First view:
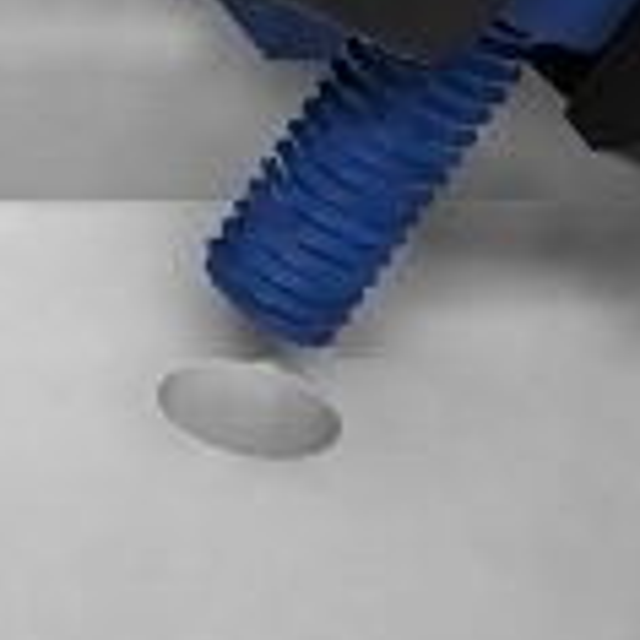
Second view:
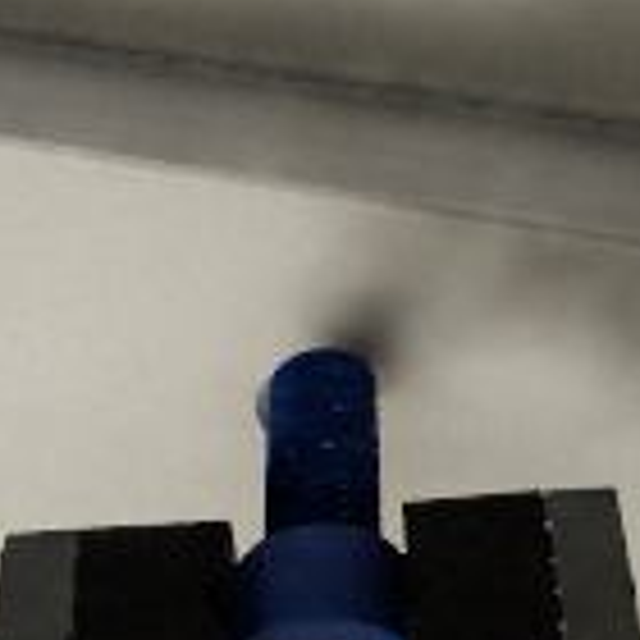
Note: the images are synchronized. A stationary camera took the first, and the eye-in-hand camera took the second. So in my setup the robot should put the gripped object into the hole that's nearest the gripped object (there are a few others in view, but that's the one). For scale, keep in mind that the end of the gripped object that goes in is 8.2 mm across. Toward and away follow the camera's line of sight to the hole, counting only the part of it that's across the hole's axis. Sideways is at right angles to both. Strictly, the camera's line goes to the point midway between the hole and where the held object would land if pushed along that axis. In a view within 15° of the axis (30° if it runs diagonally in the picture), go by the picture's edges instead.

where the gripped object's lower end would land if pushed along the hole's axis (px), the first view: (257, 341)
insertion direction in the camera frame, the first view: [-0.10, 0.90, 0.42]
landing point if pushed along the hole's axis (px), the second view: (335, 362)
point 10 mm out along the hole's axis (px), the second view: (257, 501)
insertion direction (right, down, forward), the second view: [0.28, -0.56, 0.78]
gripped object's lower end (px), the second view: (322, 383)
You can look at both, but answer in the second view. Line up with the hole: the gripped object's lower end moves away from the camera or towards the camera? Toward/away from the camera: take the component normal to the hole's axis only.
away
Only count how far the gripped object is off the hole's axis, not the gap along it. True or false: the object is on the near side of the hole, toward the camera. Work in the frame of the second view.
True
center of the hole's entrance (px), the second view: (307, 418)
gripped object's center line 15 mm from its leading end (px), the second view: (323, 528)
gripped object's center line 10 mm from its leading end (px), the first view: (372, 145)
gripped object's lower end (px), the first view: (266, 297)
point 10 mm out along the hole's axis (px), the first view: (286, 233)
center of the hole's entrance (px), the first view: (249, 406)
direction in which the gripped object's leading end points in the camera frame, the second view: [-0.10, -0.63, 0.77]
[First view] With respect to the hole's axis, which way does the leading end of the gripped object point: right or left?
left
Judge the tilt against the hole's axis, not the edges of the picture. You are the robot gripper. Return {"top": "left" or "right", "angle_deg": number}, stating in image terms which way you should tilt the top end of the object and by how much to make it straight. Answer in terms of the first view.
{"top": "left", "angle_deg": 21}
